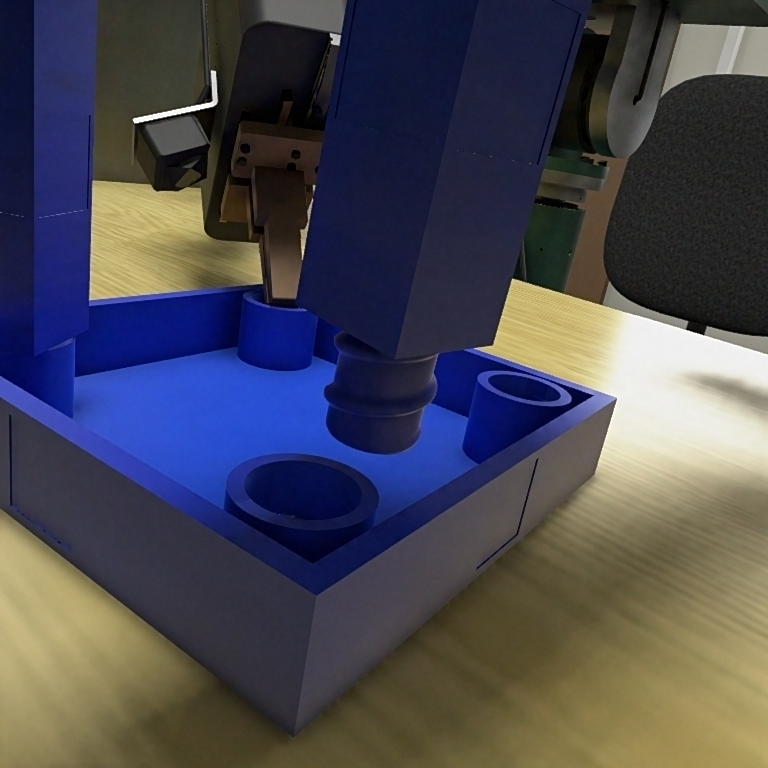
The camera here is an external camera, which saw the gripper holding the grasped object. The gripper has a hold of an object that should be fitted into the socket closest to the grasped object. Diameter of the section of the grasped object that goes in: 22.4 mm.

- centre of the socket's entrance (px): (304, 488)
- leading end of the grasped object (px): (371, 432)
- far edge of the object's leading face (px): (372, 413)
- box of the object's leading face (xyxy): [324, 411, 416, 456]
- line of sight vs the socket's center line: 61.2 degrees
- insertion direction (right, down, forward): [-0.17, 0.93, 0.33]
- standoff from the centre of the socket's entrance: 9.7 mm
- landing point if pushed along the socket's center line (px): (364, 472)
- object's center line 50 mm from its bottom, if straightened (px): (412, 199)
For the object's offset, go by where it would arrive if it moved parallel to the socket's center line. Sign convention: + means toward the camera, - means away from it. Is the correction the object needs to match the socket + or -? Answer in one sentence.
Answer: The correction is +.
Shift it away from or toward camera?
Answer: Toward
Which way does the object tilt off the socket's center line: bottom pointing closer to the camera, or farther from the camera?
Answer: farther
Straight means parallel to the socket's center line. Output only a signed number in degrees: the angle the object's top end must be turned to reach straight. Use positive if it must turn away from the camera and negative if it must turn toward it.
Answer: 2.3
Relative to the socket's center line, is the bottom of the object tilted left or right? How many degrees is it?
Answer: left, 2.5 degrees
